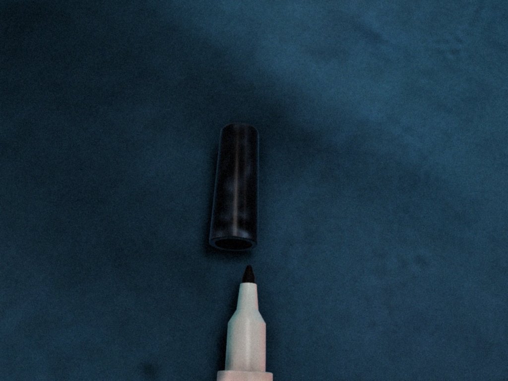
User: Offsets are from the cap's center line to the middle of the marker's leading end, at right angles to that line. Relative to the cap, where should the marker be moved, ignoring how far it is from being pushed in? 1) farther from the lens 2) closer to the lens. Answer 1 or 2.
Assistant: 1
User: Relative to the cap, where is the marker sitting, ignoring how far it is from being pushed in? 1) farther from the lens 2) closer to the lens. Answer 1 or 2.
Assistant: 2
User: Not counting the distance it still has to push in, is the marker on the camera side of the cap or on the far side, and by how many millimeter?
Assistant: On the camera side, 4.0 mm.
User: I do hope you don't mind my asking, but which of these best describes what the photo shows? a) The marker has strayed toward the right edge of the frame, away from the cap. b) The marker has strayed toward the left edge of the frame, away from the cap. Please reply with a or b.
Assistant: a
